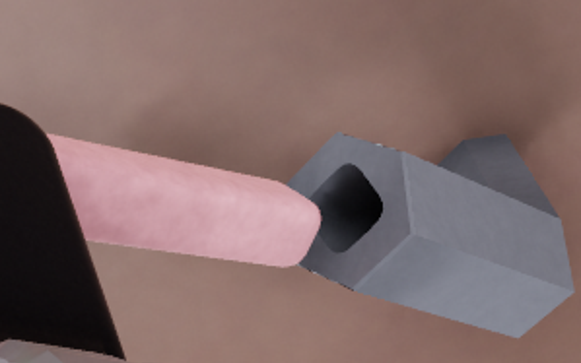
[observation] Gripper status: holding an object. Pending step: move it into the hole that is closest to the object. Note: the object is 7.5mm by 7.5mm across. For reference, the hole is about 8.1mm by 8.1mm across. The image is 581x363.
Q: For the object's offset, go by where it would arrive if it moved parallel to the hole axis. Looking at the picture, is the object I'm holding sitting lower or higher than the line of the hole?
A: lower
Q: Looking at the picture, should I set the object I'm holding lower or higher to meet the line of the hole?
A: higher
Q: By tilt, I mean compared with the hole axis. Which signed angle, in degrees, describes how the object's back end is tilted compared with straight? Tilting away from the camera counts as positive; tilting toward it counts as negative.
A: -5°
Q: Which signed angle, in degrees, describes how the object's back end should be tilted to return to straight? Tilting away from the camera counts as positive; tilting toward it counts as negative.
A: +5°
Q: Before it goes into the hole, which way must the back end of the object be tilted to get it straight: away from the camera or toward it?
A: The back end must be tilted 5° away from the camera.
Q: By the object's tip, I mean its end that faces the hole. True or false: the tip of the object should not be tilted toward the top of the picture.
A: True
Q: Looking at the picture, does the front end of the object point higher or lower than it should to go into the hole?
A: higher
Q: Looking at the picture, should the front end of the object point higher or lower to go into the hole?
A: lower
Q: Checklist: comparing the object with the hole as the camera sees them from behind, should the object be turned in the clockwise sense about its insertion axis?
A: Yes
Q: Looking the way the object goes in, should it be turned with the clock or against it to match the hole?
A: With it
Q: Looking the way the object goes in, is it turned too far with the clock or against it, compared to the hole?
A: Against it
